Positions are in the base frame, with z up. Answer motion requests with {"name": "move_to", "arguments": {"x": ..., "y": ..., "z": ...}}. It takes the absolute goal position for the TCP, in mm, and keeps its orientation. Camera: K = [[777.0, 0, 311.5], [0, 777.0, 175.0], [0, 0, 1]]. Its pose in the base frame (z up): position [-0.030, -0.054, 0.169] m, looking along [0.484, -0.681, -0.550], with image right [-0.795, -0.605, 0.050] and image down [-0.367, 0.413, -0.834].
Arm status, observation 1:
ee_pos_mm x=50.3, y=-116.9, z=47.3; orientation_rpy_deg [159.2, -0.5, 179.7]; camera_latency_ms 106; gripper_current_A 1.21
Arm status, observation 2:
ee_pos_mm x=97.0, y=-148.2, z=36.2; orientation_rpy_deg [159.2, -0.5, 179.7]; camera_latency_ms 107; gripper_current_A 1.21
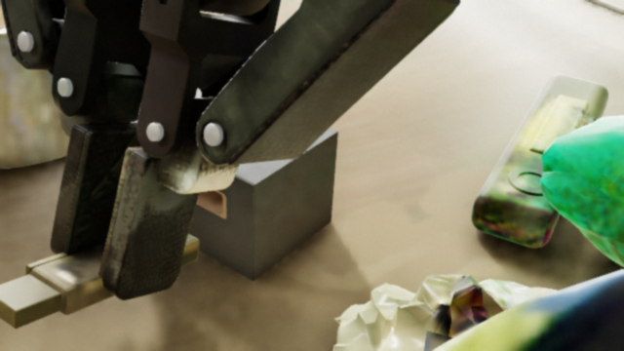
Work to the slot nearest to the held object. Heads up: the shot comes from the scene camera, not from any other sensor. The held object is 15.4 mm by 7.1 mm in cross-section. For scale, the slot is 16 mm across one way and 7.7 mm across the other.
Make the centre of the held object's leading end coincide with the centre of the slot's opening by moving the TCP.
{"name": "move_to", "arguments": {"x": 102.0, "y": -162.4, "z": 41.5}}
